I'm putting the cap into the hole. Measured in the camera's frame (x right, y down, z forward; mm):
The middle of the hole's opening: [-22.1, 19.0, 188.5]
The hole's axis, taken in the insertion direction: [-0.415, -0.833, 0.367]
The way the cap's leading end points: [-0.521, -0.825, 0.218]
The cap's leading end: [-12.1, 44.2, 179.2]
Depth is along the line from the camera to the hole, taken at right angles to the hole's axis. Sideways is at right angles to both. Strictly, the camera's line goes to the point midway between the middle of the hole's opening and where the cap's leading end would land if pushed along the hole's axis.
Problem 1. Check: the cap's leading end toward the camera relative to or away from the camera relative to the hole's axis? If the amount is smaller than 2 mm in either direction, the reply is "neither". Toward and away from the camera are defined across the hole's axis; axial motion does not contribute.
neither
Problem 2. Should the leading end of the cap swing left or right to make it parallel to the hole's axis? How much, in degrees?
right, 6.9°
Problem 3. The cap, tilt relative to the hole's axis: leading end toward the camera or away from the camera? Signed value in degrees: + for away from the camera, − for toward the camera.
-7.8
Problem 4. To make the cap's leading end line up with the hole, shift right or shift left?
right
